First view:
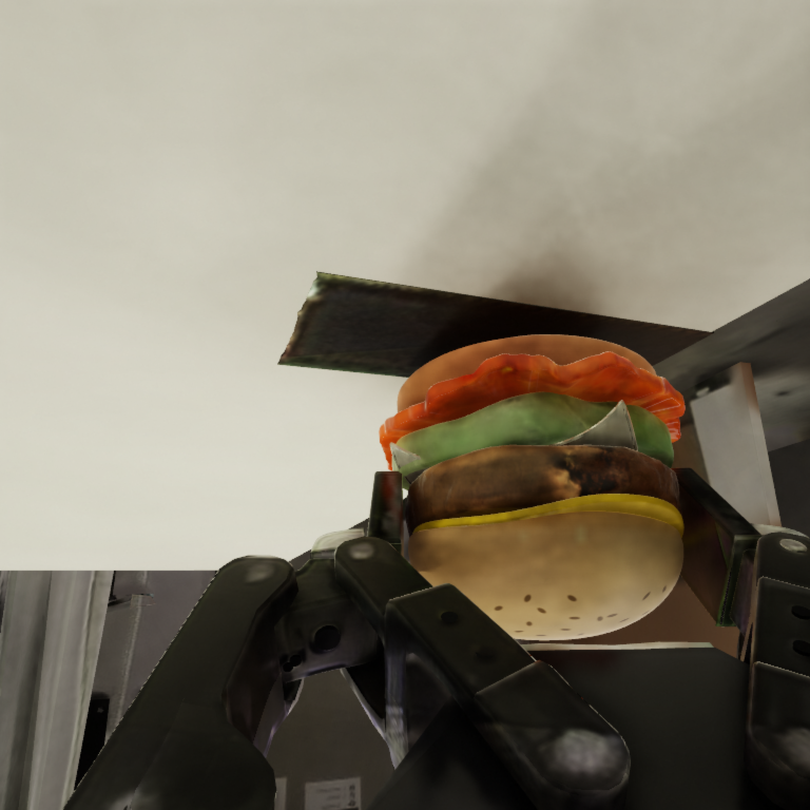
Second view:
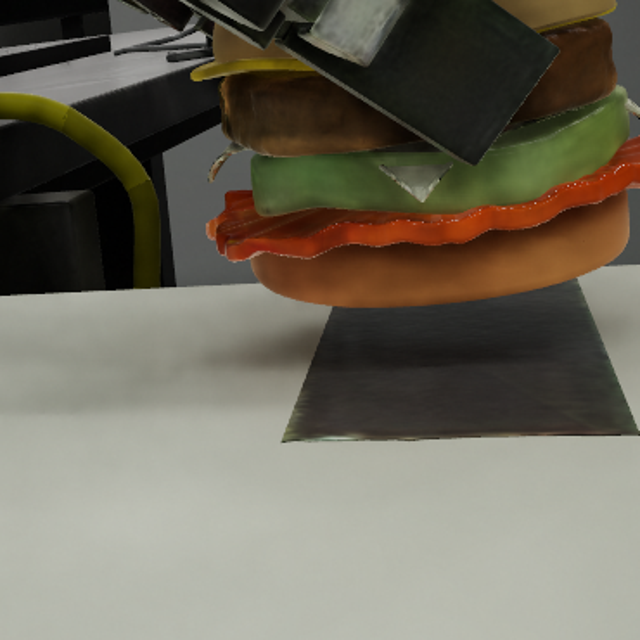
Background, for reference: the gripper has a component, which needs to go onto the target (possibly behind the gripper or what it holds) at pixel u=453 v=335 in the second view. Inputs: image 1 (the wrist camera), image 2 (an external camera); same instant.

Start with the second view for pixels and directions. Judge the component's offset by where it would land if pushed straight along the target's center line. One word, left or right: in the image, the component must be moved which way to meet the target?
right
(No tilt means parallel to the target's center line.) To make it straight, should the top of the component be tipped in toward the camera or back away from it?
It should be tipped 2 degrees back away from the camera.
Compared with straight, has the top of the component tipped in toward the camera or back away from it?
It has tipped 2 degrees in toward the camera.
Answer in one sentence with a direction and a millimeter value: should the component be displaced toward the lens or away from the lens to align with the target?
It should be displaced 5.2 mm toward the lens.
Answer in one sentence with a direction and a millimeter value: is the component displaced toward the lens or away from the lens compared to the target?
It is displaced 5.2 mm away from the lens.
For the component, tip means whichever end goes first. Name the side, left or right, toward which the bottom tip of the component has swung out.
right
